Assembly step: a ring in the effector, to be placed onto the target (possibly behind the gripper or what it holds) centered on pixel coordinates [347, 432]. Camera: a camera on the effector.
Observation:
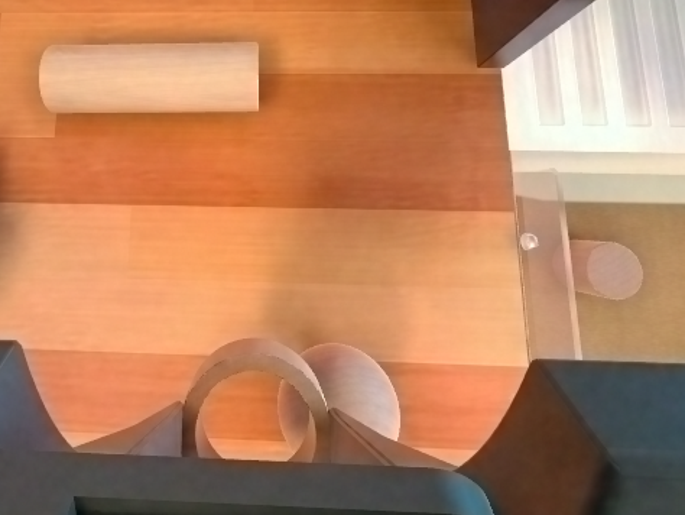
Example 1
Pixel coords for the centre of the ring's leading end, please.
[255, 411]
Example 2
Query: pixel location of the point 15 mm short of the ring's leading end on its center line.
[255, 434]
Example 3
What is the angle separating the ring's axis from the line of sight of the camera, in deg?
21.0°
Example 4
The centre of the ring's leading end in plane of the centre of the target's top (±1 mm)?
No
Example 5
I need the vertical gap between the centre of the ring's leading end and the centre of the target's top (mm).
7.8 mm
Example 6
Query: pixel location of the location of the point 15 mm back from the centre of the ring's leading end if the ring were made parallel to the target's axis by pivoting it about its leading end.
[254, 432]
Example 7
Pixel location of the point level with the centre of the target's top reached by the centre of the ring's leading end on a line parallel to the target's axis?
[255, 401]
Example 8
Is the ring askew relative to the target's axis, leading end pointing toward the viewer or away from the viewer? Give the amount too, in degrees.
Toward, 2.5°
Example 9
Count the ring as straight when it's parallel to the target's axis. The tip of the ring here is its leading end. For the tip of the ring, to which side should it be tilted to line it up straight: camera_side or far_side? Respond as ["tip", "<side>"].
["tip", "far_side"]
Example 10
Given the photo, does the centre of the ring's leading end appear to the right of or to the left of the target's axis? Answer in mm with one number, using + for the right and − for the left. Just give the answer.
-25.7
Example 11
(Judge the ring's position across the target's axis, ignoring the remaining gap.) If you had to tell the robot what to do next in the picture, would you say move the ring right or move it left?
I'd say move it right.
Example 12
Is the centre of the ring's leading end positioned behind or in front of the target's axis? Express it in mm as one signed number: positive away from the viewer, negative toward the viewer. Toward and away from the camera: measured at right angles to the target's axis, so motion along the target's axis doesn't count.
-13.4
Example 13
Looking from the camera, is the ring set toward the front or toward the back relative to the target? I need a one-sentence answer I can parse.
It is set toward the front.
